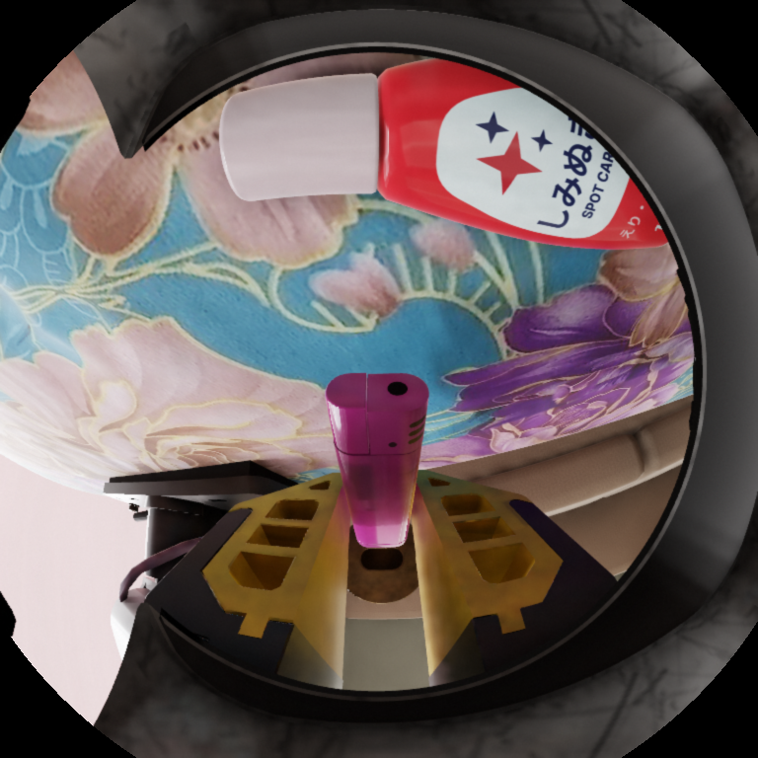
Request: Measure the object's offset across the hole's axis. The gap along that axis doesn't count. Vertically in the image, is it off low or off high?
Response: High
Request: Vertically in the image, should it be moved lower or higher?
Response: Lower
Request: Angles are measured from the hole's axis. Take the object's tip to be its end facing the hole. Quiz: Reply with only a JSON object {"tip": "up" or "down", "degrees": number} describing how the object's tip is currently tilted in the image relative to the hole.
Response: {"tip": "down", "degrees": 16}
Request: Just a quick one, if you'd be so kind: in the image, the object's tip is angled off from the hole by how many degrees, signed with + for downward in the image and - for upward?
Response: +16°
